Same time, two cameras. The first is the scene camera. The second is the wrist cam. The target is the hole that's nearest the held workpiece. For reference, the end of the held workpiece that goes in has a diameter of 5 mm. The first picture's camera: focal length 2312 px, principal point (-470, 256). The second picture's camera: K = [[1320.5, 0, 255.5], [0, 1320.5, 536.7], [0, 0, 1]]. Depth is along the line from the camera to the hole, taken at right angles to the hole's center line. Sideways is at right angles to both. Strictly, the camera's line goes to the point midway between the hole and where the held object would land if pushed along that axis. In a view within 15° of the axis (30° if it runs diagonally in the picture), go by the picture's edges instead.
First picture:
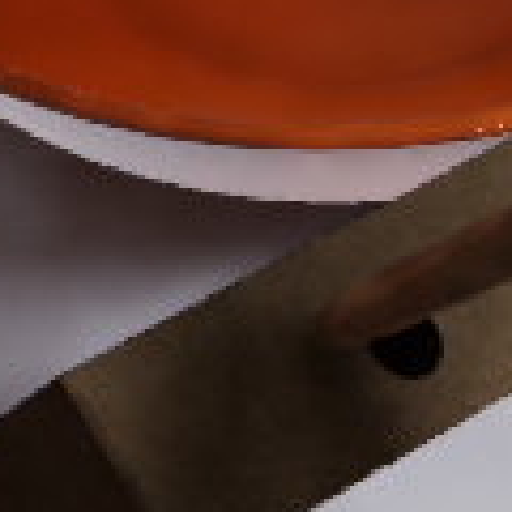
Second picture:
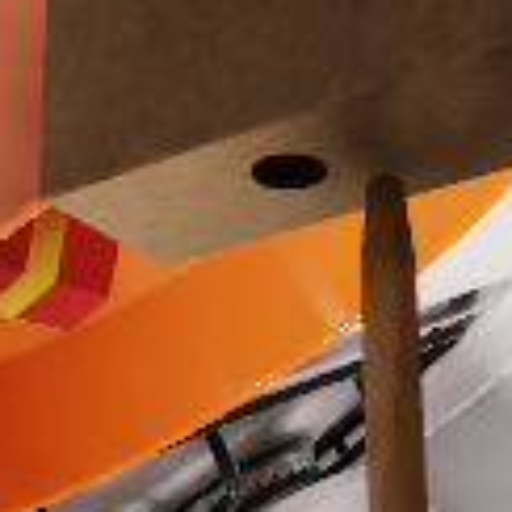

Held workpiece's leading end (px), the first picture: (320, 332)
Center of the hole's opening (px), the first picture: (404, 339)
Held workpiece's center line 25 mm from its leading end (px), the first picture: (499, 247)
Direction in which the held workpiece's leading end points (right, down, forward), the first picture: [-0.20, 0.28, 0.94]
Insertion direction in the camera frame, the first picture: [-0.22, 0.35, 0.91]
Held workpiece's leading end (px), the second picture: (384, 177)
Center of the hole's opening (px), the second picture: (289, 172)
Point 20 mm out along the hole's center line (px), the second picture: (289, 383)
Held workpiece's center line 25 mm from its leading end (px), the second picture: (395, 440)
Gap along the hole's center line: 1 mm
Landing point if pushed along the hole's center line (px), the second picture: (384, 166)
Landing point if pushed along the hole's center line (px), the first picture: (313, 336)
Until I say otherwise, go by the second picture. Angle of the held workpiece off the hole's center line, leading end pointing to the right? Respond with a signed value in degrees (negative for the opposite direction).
-1
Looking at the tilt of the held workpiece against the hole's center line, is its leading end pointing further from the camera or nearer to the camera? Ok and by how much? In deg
Further, 4 deg
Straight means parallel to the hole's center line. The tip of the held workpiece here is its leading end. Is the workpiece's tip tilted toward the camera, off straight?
No.
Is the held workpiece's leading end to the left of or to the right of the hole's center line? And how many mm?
Right, 9 mm
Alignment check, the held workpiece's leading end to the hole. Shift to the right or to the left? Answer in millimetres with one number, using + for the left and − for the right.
9
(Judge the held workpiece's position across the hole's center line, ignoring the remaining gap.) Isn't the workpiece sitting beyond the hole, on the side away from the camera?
No
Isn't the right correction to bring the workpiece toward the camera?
No
